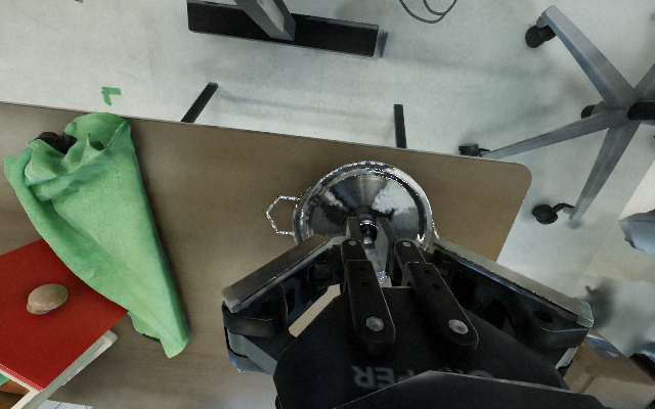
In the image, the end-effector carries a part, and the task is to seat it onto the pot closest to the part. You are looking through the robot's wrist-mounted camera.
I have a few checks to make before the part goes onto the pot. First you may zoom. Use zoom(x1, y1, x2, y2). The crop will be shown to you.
zoom(260, 40, 560, 340)
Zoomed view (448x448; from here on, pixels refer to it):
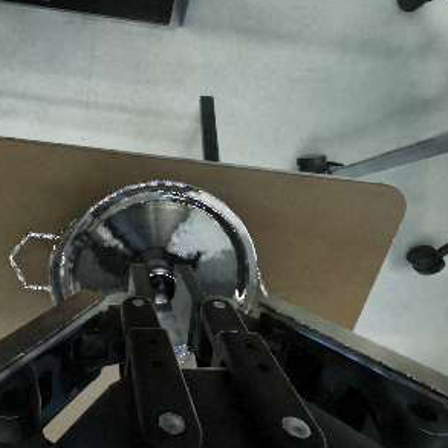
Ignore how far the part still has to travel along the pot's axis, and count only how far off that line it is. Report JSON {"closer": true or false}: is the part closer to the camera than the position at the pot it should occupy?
{"closer": true}
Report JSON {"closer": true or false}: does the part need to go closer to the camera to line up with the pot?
{"closer": false}
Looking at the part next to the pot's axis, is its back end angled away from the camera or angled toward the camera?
Toward
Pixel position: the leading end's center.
[157, 278]
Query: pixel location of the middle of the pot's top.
[137, 283]
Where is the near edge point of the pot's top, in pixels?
[126, 193]
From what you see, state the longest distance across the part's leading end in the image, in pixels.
196 px
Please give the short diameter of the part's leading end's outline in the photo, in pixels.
182 px
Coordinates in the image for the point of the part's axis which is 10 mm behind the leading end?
[159, 285]
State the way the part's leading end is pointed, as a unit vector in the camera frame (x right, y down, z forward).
[0.06, -0.25, 0.97]
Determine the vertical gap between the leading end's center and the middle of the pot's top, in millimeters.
10.0 mm
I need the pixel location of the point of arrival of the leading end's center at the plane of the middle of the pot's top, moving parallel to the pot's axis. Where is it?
[155, 270]
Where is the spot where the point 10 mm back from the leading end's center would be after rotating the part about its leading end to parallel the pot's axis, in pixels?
[158, 287]
